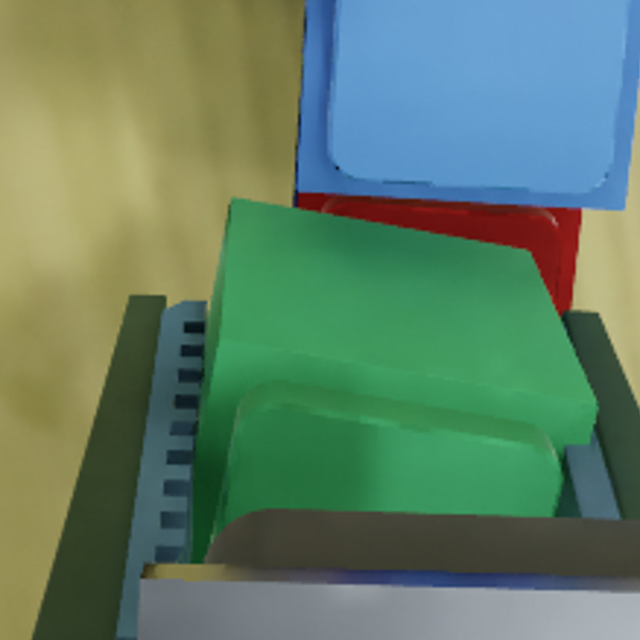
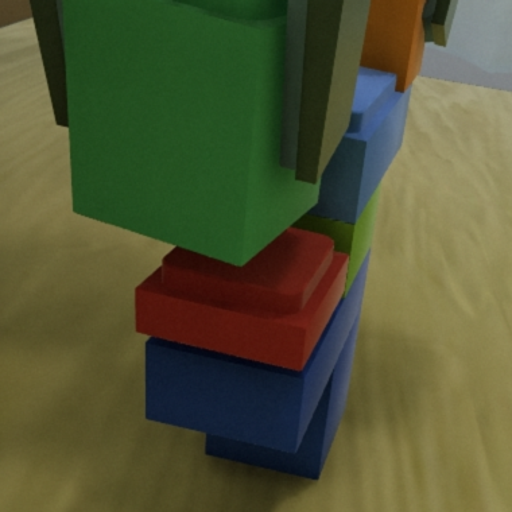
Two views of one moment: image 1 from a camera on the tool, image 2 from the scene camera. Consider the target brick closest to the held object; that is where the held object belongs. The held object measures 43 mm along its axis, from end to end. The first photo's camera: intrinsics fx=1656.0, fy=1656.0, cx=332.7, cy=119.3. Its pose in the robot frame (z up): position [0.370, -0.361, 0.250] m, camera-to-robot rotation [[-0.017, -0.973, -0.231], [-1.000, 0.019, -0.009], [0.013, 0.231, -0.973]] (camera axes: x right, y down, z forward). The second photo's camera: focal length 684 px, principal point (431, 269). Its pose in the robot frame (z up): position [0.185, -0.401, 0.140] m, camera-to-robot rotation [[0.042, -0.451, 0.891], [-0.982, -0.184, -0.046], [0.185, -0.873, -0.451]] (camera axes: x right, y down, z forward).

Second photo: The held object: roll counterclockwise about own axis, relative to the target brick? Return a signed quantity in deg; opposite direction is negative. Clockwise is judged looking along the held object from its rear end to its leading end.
-7.0
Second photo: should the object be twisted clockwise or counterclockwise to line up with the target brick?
counterclockwise
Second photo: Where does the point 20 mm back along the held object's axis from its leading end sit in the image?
(211, 104)
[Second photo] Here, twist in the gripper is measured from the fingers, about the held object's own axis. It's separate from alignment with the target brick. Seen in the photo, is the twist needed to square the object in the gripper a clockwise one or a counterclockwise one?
It's a counterclockwise twist.
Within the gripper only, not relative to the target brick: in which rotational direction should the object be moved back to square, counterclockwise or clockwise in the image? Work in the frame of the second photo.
Counterclockwise
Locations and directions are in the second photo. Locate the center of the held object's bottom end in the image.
(206, 207)
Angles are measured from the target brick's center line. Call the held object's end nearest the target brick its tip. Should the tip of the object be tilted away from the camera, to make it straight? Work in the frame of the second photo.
No
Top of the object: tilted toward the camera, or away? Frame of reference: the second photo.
Toward
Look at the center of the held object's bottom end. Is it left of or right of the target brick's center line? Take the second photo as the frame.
Left
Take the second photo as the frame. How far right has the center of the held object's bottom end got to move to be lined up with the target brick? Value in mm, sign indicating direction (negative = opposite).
9.3
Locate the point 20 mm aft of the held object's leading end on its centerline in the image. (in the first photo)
(360, 446)
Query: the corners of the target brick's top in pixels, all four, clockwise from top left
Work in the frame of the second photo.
(153, 262), (216, 208), (338, 236), (300, 296)
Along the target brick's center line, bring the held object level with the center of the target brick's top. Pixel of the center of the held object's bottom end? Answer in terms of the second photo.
(204, 242)
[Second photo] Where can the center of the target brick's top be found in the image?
(254, 248)
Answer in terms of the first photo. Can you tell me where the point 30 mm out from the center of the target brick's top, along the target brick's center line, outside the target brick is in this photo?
(456, 438)
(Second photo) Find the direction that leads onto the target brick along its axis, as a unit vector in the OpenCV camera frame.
[-0.18, 0.87, 0.45]
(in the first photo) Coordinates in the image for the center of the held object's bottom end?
(351, 363)
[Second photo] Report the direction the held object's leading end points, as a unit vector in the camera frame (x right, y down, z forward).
[-0.20, 0.86, 0.47]
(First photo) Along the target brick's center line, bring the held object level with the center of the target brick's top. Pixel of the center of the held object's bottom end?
(350, 338)
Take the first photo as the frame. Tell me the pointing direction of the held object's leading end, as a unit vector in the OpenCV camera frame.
[-0.03, -0.26, 0.97]
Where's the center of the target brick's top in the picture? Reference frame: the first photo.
(433, 325)
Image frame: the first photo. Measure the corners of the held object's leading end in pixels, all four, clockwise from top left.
(230, 195), (531, 249), (465, 520), (177, 473)
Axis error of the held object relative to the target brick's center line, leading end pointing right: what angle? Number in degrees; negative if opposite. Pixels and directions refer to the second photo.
-0.7
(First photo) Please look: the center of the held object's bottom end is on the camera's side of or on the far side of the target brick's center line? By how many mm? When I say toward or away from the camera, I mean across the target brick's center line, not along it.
0.2 mm to the far side
